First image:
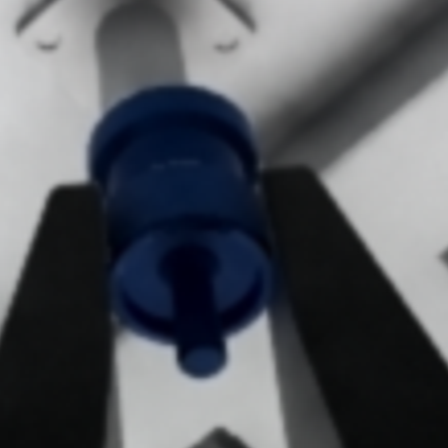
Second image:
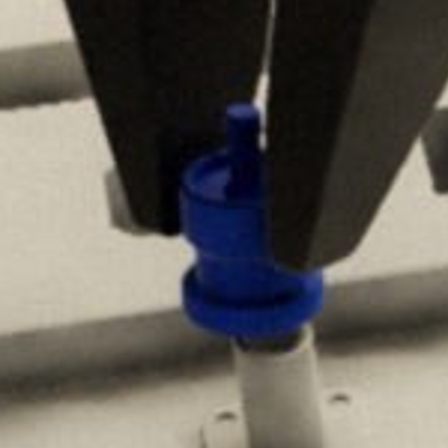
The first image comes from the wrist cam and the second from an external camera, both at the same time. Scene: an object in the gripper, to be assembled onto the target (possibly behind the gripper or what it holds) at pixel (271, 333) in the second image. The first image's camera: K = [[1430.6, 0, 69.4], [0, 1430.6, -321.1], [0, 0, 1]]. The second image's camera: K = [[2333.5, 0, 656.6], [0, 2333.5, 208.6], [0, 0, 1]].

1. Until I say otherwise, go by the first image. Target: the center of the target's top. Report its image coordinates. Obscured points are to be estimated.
(148, 128)
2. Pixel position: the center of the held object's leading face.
(171, 149)
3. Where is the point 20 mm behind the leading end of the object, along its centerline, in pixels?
(199, 339)
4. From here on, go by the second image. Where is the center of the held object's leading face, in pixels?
(254, 303)
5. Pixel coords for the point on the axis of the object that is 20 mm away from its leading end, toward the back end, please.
(243, 129)
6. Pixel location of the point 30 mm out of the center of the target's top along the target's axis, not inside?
(236, 86)
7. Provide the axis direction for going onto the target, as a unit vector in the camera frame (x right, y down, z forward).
[0.02, 0.83, 0.56]
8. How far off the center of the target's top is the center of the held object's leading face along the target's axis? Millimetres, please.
3.4 mm
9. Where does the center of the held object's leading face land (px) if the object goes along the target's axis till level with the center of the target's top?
(258, 330)
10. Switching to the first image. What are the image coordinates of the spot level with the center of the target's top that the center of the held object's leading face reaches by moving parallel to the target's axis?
(167, 126)
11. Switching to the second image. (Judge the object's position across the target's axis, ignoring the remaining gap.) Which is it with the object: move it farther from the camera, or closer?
Move it closer to the camera, 1.0 mm.
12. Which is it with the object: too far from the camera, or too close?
Too far from the camera, 1.0 mm.
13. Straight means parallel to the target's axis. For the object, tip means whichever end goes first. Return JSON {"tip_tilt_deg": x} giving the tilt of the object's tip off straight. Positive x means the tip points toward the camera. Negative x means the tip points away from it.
{"tip_tilt_deg": 6}
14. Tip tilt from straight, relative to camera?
6° toward the camera.
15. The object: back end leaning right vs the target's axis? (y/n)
yes
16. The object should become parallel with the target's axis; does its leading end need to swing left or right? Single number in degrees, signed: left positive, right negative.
-4
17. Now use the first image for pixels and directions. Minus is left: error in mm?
1.7 mm
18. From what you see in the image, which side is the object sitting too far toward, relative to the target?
The right
